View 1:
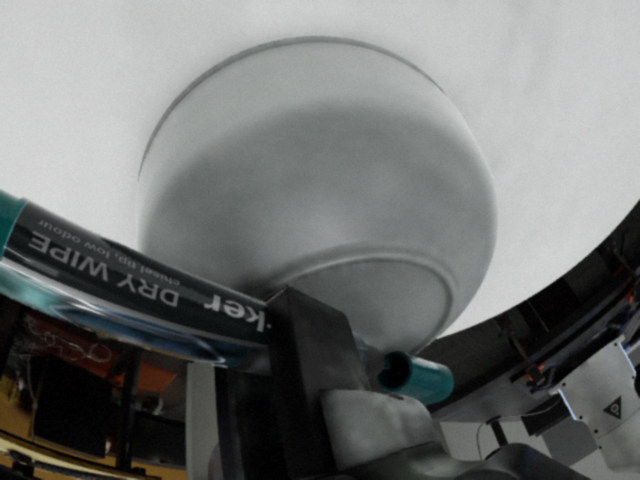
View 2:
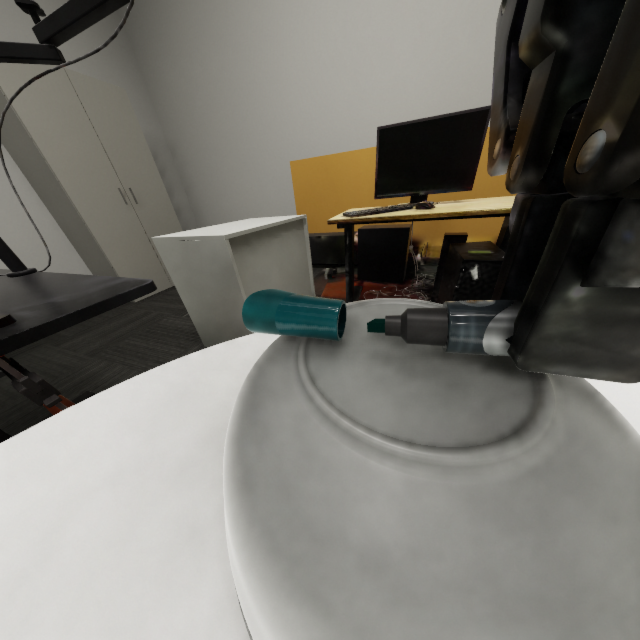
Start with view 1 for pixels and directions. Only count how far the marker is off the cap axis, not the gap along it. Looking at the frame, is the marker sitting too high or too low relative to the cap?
Too high
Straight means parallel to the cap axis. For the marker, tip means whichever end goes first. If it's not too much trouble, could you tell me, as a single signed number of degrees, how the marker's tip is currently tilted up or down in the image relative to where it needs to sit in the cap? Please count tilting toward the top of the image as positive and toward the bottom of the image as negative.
+5°
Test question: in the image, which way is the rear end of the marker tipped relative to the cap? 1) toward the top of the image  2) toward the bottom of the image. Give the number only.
2
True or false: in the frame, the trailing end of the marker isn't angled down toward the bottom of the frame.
False
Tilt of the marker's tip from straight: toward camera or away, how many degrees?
Away, 5°
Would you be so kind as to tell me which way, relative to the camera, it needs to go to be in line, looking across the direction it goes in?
Away from the camera
